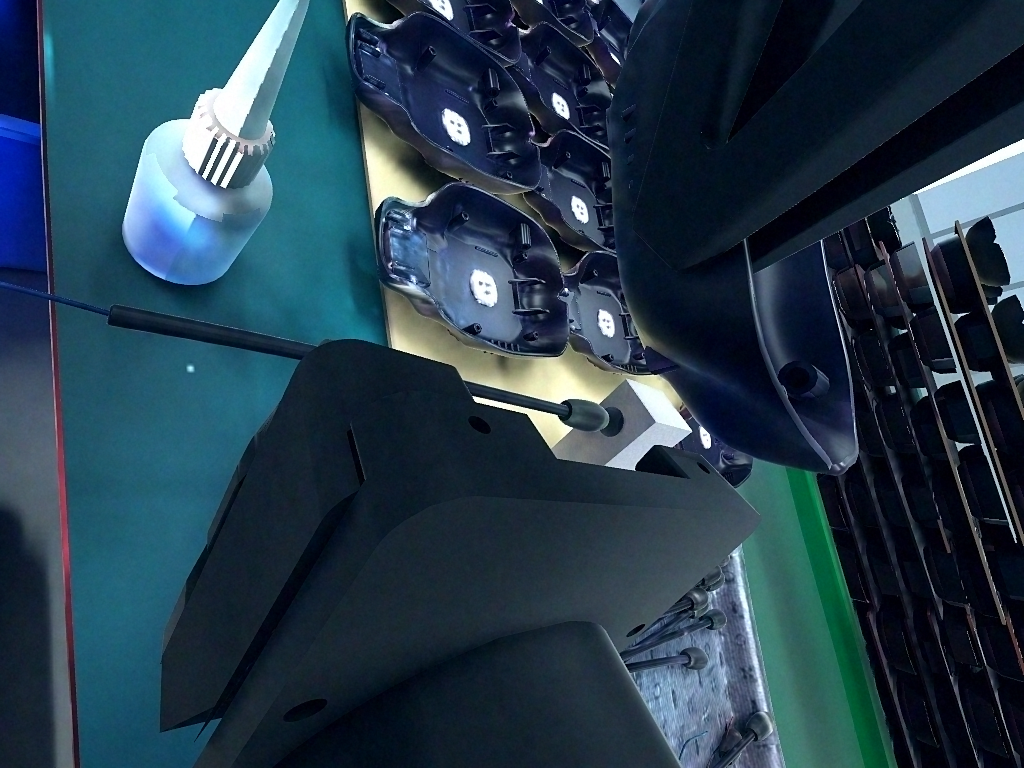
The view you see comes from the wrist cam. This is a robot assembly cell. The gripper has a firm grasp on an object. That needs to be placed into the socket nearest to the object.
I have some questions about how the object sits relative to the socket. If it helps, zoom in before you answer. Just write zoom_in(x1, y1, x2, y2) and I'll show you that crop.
zoom_in(500, 340, 670, 510)
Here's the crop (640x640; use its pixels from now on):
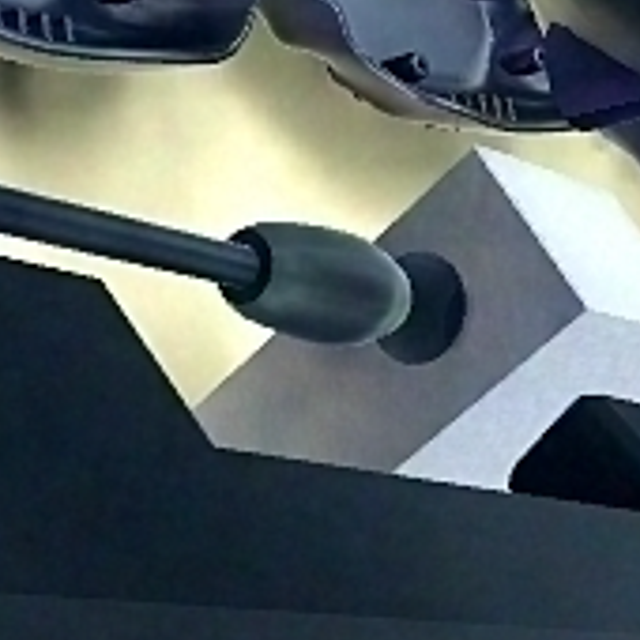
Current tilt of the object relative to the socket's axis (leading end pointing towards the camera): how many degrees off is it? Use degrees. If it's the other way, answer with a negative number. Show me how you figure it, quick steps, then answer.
If it were straight, the object would be seen about 36° from end-on
It's seen about 36° from end-on
Its rear end leans 36 - 36 = 0°
Answer: 0
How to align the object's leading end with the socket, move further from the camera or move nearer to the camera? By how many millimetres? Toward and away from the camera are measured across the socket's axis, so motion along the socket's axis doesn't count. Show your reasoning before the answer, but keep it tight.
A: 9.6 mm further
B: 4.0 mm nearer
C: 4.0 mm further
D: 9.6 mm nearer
Leading end at [381, 298], socket at [416, 307]
Gap along the axis ≈ 13.9 mm
Pushed straight in, it lands at [441, 312]
Its miss has a component of 25.1 px nearer to the camera
Scale that way ≈ 6.27 px/mm
Offset = 25.1 / 6.27 = 4.0 mm
Answer: C
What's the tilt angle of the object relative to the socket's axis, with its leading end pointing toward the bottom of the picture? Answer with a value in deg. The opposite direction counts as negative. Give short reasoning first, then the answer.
Leading end at [381, 298]
50 mm back along its center line: [111, 241]
If it were straight, that would be at [114, 237]
The difference has a component of 4.6 px toward the bottom of the picture
At about 9.13 px/mm, that's 4.6 / 9.13 = 0.5 mm
Its rear end leans asin(0.5 / 50) = 1° that way, so its leading end points toward the top of the picture
Answer: -1
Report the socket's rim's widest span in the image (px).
114
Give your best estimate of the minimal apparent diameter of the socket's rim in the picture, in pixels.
95
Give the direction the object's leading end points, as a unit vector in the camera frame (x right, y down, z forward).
[0.72, 0.18, 0.67]
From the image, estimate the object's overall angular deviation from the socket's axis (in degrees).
1
